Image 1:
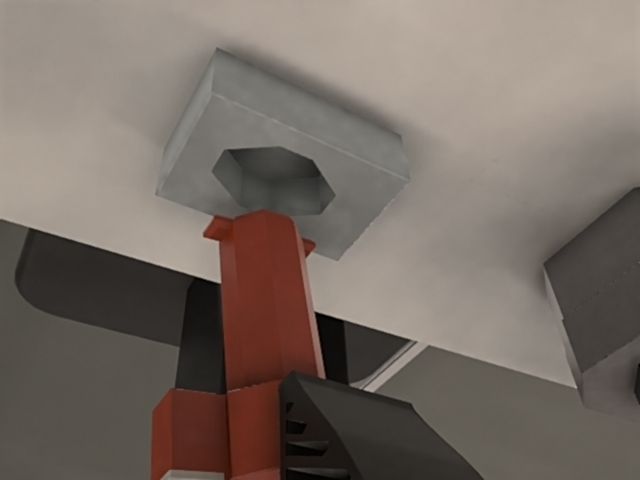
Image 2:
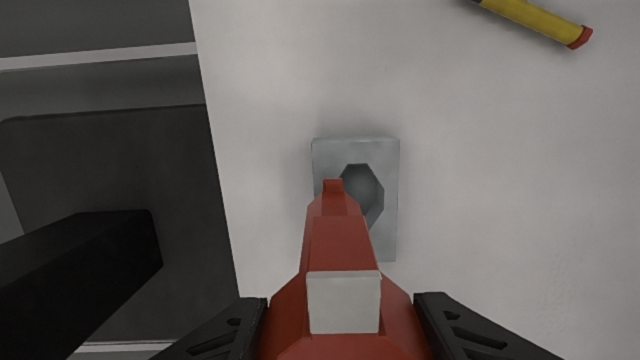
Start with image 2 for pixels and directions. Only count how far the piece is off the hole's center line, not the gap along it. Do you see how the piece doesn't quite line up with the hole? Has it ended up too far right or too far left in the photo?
It's ended up too far left.
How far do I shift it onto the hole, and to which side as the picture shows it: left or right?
11 mm to the right
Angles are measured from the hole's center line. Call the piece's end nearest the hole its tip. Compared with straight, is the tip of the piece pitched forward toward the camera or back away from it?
The tip is pitched forward toward the camera.
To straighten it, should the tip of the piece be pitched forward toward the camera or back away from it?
The tip should be pitched back away from the camera.
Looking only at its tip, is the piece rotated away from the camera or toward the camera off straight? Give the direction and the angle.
Toward the camera, 7°
